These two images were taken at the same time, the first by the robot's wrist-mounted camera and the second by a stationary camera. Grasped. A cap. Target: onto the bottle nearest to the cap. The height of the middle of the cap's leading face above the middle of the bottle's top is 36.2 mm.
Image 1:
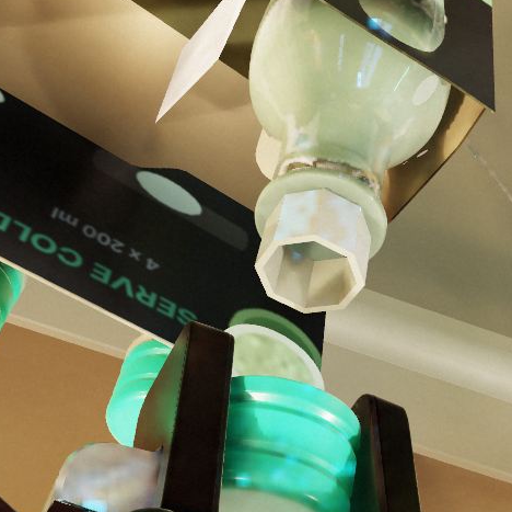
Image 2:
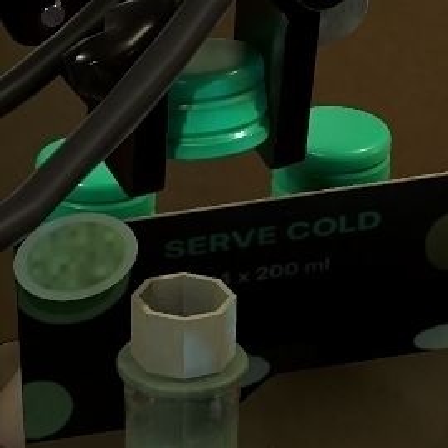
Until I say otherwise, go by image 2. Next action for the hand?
Tilt the cap's back end 6° right and 6° closer to the camera, pivoting on its leading end. Move the cap 3.4 mm left and 3.0 mm farther from the camera. Then guide it straight on.

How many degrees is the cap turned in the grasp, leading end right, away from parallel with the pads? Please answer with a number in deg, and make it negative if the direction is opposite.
0
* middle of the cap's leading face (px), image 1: (278, 417)
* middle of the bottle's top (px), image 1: (309, 275)
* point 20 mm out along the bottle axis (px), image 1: (293, 357)
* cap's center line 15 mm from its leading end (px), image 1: (259, 510)
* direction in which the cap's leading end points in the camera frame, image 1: [0.15, -0.76, 0.63]
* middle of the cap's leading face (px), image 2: (203, 138)
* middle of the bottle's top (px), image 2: (183, 296)
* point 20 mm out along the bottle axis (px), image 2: (185, 206)
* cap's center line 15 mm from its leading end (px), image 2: (196, 65)
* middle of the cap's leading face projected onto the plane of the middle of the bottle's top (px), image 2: (200, 303)
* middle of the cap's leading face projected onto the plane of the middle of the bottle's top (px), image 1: (311, 258)
